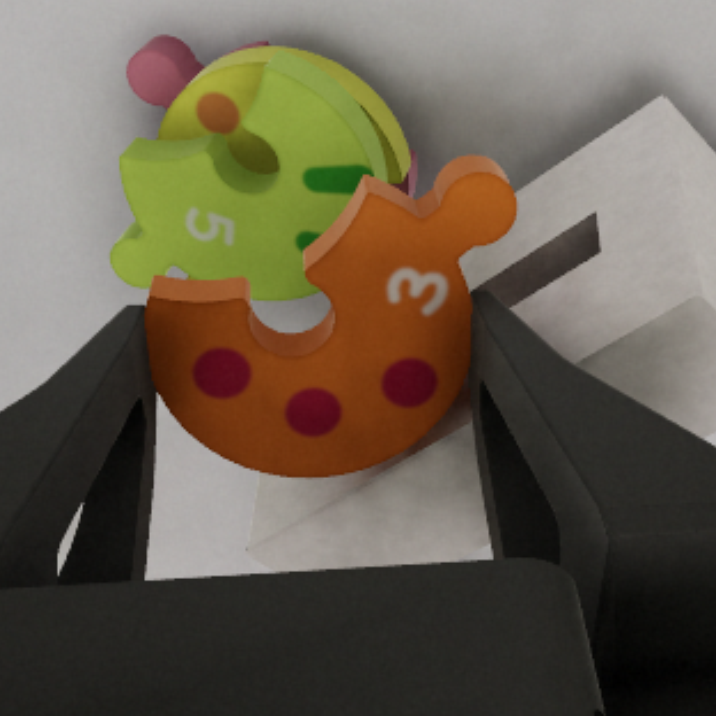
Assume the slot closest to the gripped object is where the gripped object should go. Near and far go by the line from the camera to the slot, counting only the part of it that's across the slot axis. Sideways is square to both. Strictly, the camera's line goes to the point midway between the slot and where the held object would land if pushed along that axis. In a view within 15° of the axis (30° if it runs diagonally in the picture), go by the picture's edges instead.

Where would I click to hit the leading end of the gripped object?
x=406, y=434
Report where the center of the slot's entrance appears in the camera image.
x=477, y=307
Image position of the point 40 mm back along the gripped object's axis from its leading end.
x=245, y=253
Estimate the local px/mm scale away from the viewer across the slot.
3.1
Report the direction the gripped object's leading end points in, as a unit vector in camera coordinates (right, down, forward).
[0.58, 0.69, 0.43]
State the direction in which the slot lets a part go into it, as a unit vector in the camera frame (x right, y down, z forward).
[0.67, 0.53, 0.52]
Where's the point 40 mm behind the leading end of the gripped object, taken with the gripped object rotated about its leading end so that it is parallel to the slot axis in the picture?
x=216, y=295
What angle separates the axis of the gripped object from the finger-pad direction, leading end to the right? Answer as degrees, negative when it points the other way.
36
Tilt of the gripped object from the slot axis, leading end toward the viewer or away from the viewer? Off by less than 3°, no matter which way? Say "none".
toward
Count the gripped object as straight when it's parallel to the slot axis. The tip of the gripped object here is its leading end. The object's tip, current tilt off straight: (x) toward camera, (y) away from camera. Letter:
x
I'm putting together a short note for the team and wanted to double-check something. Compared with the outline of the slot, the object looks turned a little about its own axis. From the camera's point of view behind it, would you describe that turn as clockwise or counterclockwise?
Counterclockwise
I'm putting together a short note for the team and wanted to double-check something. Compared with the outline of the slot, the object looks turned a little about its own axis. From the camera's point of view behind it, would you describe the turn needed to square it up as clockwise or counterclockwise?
Clockwise
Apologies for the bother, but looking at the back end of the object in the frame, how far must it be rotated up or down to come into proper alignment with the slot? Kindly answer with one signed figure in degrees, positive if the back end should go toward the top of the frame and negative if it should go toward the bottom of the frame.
-10°
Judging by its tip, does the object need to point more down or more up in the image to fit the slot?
up
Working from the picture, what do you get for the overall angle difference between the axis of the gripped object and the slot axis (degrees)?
11°
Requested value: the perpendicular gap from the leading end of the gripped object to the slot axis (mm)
25.5 mm
